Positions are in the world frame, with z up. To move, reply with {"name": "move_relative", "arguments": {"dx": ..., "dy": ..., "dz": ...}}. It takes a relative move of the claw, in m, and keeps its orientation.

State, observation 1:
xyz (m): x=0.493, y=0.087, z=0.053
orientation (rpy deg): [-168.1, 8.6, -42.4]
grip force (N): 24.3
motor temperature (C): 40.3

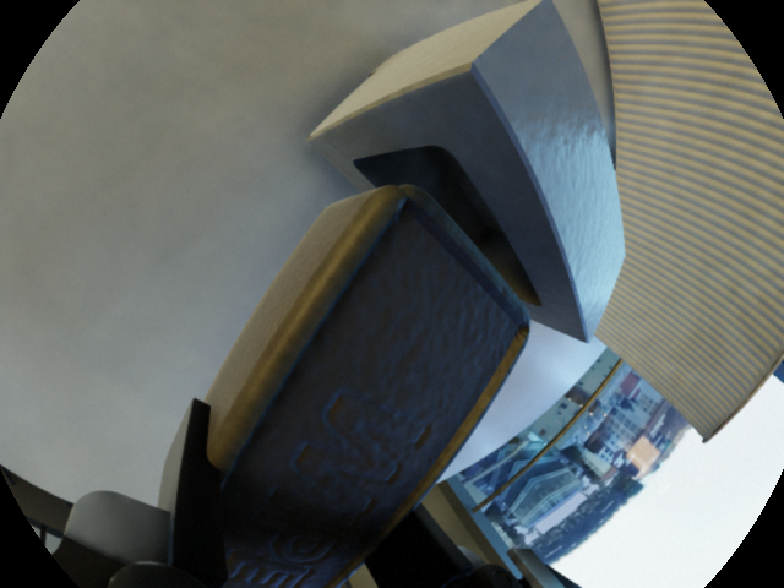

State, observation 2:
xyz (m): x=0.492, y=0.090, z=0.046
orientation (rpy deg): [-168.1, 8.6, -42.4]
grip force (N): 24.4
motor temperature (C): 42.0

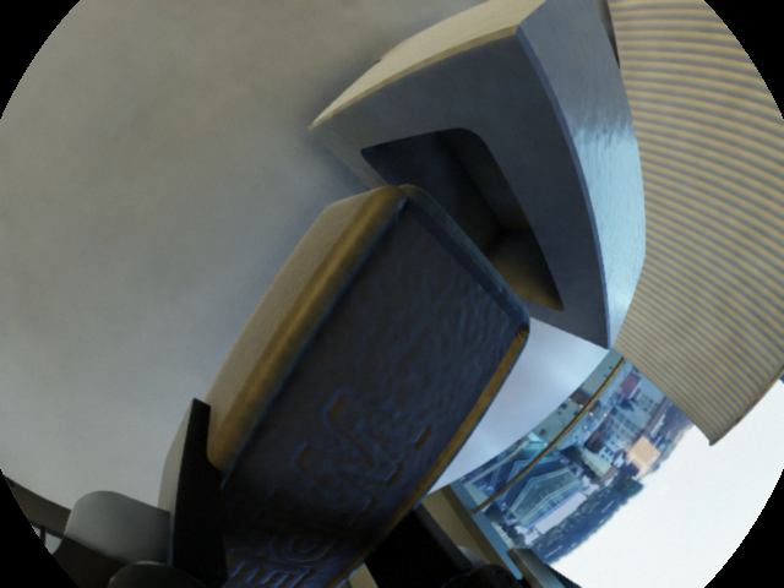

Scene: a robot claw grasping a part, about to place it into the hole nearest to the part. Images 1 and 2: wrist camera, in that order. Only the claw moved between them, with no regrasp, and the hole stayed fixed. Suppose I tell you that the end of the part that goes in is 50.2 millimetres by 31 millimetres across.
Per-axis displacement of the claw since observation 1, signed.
x=-0.001, y=0.003, z=-0.007
